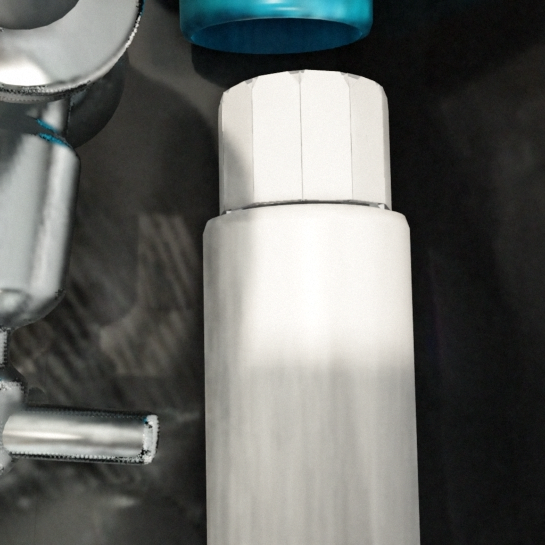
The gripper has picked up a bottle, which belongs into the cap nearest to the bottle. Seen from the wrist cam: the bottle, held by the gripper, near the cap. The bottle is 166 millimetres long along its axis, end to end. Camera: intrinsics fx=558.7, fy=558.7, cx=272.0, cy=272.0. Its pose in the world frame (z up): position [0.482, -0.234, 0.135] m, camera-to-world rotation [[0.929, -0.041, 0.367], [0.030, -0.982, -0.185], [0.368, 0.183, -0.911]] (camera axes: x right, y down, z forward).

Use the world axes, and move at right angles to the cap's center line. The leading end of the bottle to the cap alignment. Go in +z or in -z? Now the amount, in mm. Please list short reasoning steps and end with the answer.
Move right ≈ -5.0 mm, along [0.92, 0.05, 0.40]
Move away from the camera ≈ 7.4 mm, along [0.40, 0.02, -0.92]
z: -5.0 × 0.4 + 7.4 × -0.92 = -8.8 mm
Final answer: -z, 8.8 mm
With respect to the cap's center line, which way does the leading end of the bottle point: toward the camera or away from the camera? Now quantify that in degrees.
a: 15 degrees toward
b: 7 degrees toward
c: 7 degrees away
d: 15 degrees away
d
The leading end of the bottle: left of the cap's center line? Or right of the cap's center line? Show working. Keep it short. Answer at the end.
Leading end at [302, 104], cap at [276, 37]
Gap along the axis ≈ 14.0 mm
Pushed straight in, it lands at [301, 29]
Its miss has a component of 25.1 px right
Scale that way ≈ 4.97 px/mm
Offset = 25.1 / 4.97 = 5.1 mm
Final answer: Right
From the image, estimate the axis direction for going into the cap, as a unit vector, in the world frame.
[-0.05, 1.00, 0.00]
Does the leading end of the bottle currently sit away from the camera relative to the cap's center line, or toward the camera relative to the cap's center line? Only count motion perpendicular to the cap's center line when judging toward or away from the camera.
Toward
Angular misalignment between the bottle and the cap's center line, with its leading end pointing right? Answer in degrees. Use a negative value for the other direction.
0
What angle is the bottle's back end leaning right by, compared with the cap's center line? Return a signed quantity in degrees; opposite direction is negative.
0
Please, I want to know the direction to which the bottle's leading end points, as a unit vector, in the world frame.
[0.04, 0.97, -0.24]
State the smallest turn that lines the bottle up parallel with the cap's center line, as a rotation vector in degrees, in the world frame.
[14, 1, 5]
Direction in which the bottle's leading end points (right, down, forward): [-0.02, -1.00, 0.05]
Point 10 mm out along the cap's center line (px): [277, 87]
